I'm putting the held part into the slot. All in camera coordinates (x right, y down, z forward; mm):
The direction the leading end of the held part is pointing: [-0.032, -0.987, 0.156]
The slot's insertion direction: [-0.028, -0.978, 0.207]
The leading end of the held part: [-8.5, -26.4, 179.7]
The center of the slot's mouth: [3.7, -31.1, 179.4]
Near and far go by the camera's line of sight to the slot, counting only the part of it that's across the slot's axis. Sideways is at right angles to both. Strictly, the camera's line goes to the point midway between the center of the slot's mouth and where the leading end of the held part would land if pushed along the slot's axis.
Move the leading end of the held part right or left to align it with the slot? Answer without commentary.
right

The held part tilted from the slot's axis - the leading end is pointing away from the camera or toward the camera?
toward

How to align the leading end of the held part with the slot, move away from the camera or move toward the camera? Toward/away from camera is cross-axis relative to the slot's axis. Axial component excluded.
toward
